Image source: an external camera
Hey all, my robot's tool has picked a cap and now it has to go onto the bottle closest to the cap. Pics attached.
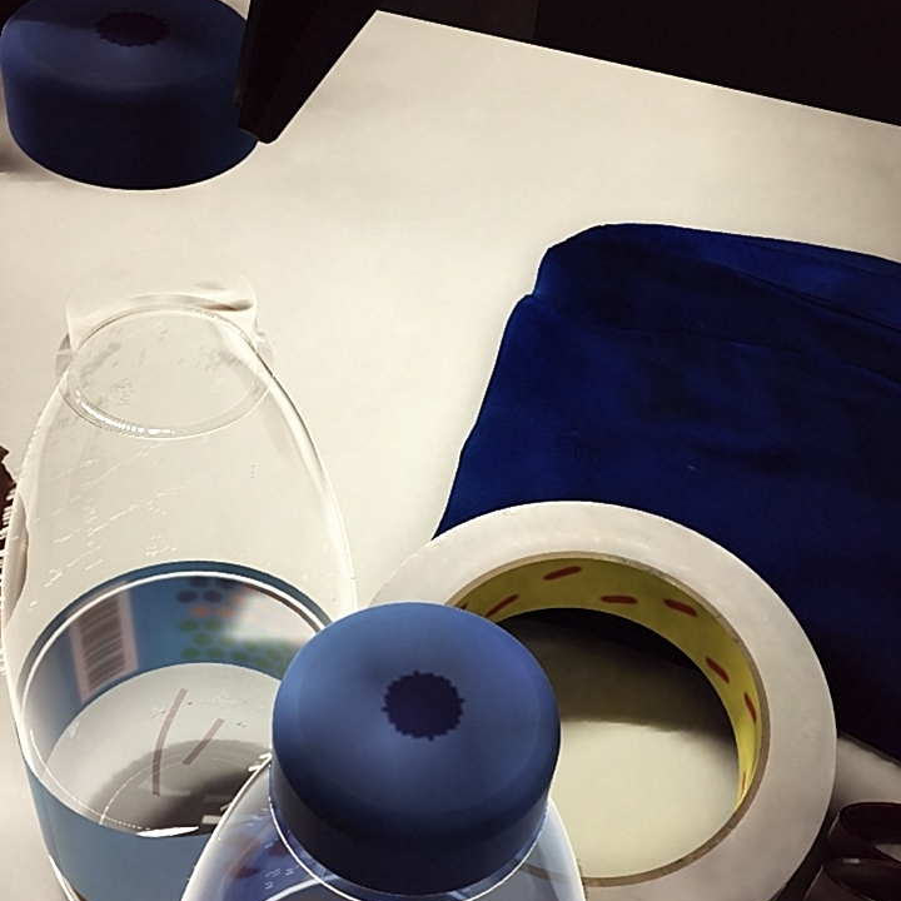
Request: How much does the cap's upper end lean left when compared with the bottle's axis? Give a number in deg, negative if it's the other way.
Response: -1

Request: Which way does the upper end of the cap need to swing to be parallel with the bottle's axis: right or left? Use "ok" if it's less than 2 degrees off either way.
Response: ok

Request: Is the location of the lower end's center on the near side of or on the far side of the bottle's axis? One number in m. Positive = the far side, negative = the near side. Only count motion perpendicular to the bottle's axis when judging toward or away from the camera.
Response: -0.0009

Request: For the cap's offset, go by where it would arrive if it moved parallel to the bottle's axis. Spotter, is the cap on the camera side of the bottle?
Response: Yes

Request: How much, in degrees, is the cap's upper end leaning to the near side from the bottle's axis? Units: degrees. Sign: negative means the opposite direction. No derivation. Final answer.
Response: +1

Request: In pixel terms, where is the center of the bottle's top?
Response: (166, 359)

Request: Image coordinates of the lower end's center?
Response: (138, 122)

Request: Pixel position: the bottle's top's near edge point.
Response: (172, 434)

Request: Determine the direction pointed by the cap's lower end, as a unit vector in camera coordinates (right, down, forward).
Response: [-0.13, 0.70, 0.70]

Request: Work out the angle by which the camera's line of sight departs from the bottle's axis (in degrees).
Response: 49 degrees

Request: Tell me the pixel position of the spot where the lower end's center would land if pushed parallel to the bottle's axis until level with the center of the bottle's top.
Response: (156, 363)

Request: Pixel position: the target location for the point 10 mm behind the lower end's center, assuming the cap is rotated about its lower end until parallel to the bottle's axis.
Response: (132, 50)
